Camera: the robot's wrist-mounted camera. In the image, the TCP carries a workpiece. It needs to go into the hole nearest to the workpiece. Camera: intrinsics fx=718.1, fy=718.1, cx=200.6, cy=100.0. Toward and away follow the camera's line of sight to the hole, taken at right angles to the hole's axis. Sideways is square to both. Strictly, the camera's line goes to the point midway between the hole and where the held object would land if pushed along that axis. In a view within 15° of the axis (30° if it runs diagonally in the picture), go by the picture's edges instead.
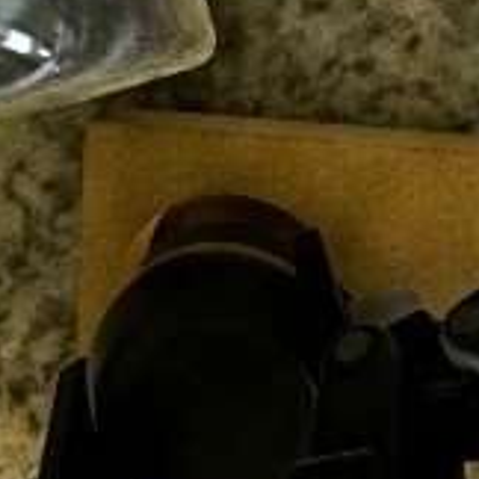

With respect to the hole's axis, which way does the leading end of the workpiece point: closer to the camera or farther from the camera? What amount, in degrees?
1 degree closer
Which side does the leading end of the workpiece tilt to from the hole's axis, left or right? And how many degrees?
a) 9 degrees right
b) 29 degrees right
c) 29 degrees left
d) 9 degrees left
d
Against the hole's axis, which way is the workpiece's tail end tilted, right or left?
right
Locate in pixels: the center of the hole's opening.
(227, 308)
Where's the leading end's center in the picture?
(224, 315)
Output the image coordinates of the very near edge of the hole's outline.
(278, 207)
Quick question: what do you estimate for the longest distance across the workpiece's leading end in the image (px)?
199
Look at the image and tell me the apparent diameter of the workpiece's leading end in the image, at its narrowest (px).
185
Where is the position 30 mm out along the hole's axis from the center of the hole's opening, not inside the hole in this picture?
(200, 361)
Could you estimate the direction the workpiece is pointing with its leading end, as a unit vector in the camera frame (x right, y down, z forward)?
[0.08, -0.16, 0.98]
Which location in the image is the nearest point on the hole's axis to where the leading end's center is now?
(224, 314)
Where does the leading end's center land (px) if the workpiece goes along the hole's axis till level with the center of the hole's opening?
(227, 309)
